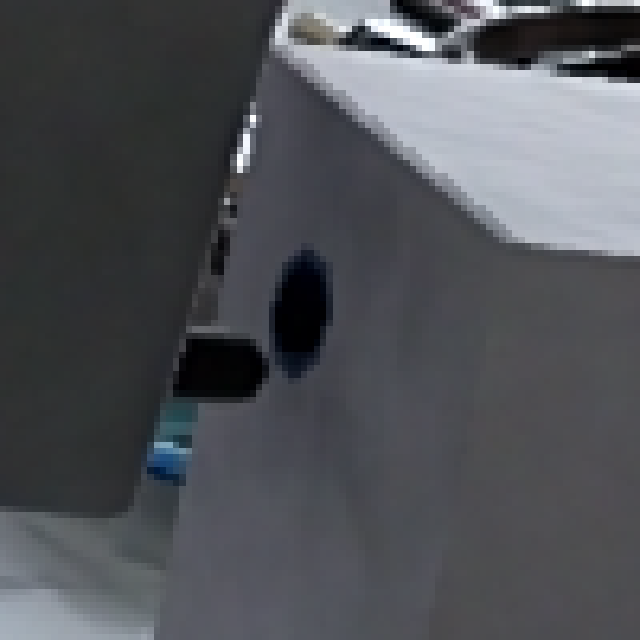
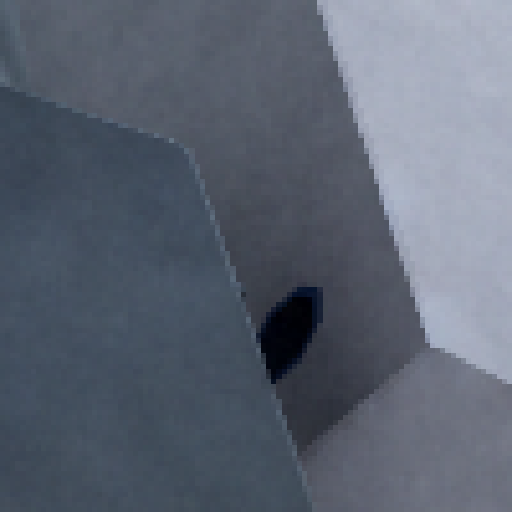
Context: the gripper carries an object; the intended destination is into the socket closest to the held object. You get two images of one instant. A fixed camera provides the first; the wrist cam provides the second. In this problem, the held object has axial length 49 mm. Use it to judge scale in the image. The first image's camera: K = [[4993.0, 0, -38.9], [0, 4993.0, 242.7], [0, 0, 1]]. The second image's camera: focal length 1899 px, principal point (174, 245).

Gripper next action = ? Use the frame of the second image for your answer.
Tilt the object's tail end 5.7° up in the image and 4.4° towards the camera, pivoting on its leading end. Move the object 2.6 mm towards the camera. Then slide it straight in.
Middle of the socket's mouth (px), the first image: (300, 313)
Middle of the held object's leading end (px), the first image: (272, 370)
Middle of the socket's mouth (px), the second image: (284, 336)
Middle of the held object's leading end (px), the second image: (246, 321)
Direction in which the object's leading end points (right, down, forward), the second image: [0.83, 0.30, 0.47]
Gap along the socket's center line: 1.3 mm
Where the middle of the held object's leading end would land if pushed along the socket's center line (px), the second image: (261, 328)
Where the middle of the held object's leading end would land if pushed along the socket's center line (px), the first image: (302, 373)
